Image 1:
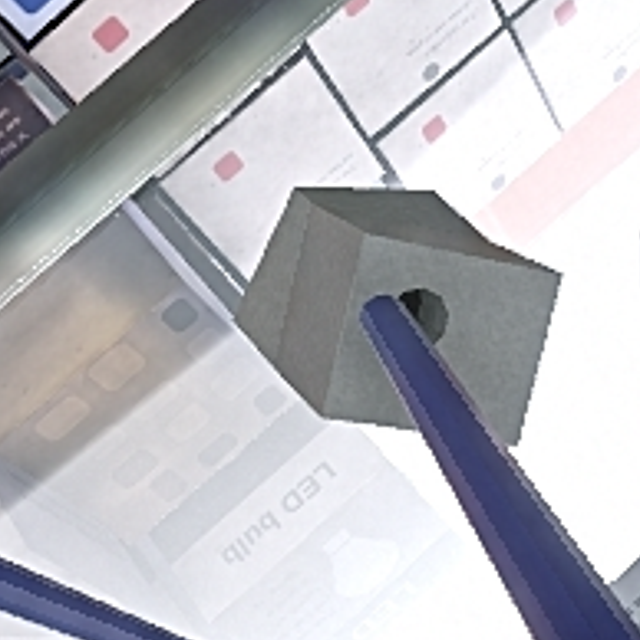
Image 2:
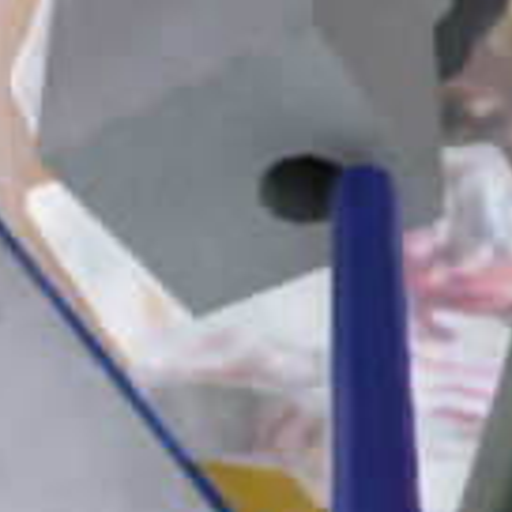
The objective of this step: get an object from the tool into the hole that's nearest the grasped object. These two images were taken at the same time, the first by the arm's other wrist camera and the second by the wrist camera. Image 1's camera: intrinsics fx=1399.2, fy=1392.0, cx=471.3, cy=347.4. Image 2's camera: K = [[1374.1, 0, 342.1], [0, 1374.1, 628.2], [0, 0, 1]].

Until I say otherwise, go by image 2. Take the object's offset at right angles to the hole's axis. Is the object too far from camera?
No
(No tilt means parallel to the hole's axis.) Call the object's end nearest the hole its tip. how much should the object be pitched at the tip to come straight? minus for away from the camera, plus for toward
+9°
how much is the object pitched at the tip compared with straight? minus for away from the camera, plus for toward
-9°
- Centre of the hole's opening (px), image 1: (417, 319)
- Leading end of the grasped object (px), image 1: (383, 316)
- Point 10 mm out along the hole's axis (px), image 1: (437, 333)
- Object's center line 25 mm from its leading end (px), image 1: (417, 371)
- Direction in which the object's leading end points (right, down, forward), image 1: [-0.26, -0.35, 0.90]
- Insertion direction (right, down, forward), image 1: [-0.36, -0.24, 0.90]
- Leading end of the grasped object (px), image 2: (364, 193)
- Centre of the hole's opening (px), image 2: (305, 190)
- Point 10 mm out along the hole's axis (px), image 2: (305, 253)
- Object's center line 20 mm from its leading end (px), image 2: (368, 308)
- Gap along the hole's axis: 4 mm
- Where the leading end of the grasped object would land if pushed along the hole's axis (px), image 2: (363, 166)
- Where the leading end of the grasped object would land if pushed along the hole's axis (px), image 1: (375, 311)
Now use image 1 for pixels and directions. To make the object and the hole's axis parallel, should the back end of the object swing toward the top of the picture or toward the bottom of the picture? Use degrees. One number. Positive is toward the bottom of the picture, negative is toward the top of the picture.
-6
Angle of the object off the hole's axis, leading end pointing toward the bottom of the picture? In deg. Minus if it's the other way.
-6
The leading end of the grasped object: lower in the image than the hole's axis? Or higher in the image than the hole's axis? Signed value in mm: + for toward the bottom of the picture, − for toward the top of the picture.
-2
